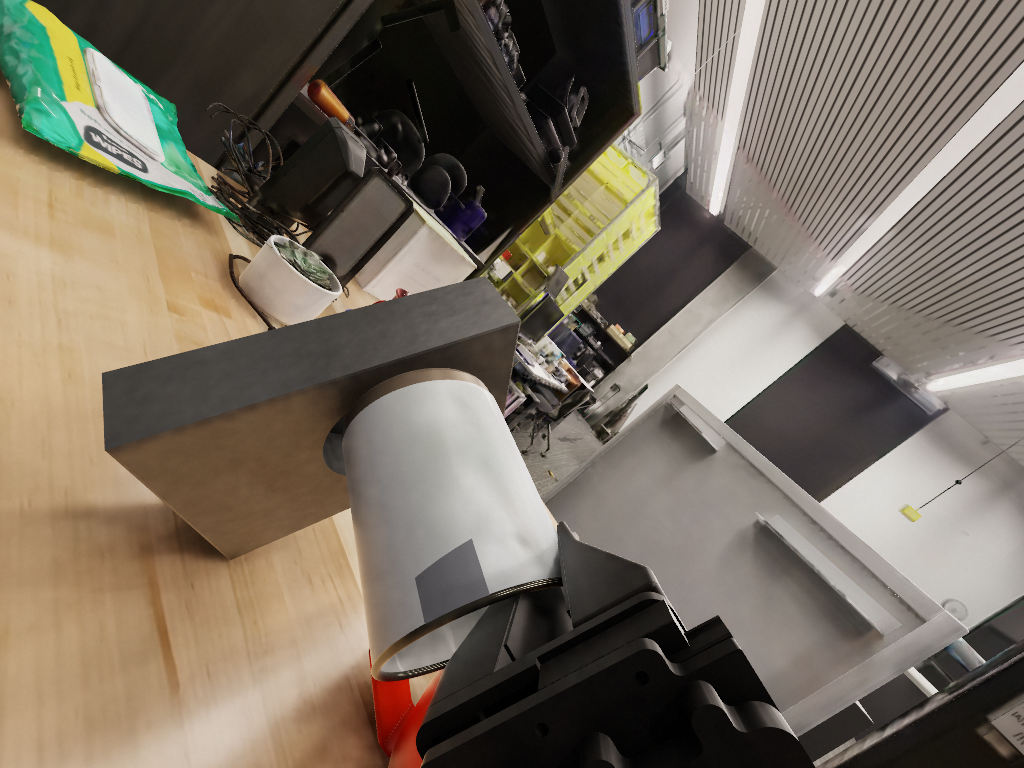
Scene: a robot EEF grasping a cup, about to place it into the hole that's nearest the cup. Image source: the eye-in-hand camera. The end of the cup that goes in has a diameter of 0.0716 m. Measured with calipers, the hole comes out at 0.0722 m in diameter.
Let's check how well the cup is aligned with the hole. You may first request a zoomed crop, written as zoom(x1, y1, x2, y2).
zoom(110, 208, 670, 768)
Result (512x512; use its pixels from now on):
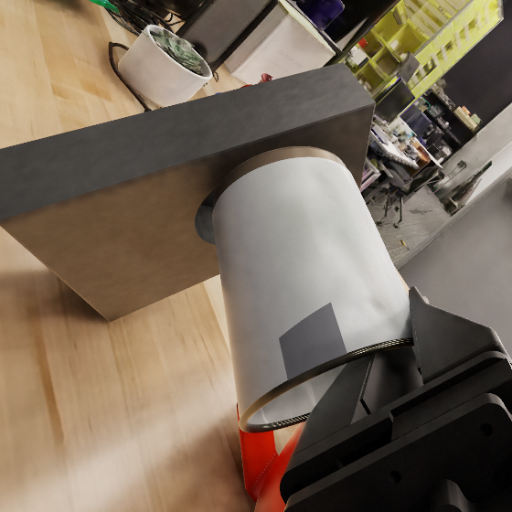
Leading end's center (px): (283, 190)
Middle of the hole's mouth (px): (262, 205)
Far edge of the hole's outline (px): (278, 232)
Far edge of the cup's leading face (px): (297, 223)
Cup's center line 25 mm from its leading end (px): (295, 230)
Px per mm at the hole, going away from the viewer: 1.0
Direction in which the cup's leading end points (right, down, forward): [-0.36, -0.72, 0.60]
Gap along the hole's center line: 9.0 mm
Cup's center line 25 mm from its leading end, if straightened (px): (303, 228)
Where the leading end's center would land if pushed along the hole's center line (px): (276, 178)
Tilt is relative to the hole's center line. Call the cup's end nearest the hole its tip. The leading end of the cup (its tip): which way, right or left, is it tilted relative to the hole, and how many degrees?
Right, 9.1°
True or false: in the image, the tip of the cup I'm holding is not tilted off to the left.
True
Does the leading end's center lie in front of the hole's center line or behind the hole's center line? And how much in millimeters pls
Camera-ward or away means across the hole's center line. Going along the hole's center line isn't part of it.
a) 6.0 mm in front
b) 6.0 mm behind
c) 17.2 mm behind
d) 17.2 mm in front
d
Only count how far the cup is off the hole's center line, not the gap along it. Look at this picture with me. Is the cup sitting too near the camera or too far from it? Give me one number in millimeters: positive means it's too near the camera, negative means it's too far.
+17.2 mm
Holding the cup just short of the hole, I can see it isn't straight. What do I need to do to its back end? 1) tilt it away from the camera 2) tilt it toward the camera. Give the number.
1
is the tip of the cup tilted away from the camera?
yes
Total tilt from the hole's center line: 10.0 degrees
